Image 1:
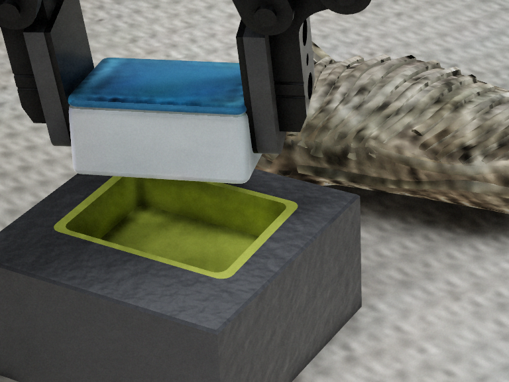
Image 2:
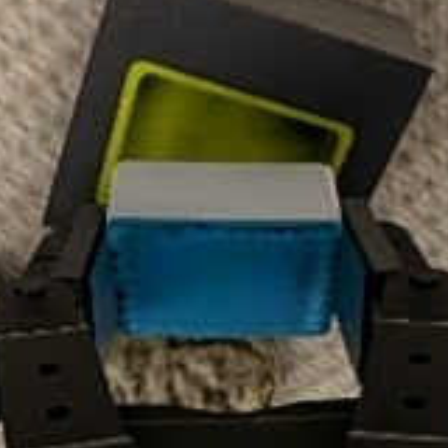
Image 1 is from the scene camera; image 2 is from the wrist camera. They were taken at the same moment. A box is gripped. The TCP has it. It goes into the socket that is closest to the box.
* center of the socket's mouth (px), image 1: (176, 216)
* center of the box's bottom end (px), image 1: (174, 156)
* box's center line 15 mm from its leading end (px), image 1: (171, 99)
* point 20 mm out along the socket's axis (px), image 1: (171, 146)
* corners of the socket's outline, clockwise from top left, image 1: (58, 227), (137, 165), (294, 206), (220, 274)
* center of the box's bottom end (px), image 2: (223, 219)
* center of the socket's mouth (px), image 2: (221, 168)
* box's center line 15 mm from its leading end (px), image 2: (224, 269)
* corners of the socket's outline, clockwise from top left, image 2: (143, 70), (348, 133), (290, 254), (100, 200)
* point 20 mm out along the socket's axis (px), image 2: (221, 218)
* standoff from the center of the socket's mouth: 15 mm
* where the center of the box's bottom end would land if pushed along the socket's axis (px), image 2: (222, 181)
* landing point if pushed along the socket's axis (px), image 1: (178, 209)
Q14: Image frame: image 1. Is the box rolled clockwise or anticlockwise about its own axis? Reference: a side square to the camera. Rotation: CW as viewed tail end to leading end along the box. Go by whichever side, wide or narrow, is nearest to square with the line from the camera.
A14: clockwise
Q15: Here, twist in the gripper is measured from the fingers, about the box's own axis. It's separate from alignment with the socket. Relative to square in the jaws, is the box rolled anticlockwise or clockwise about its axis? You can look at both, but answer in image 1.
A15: clockwise
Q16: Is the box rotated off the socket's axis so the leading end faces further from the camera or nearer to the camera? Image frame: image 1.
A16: nearer
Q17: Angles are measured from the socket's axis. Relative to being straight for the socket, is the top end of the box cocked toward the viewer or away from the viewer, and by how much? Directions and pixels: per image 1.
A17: Away from the viewer, 7.4°
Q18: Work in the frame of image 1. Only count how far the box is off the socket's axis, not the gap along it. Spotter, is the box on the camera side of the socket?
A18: No
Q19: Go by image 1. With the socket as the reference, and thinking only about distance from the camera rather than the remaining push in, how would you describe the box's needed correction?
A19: Closer to the camera
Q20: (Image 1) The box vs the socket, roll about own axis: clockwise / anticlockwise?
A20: anticlockwise
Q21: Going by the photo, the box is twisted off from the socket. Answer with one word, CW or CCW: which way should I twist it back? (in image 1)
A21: CW
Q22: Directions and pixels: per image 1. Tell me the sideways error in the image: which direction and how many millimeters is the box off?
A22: Right, 1 mm
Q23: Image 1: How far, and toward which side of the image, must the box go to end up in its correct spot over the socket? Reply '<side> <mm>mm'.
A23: left 1mm
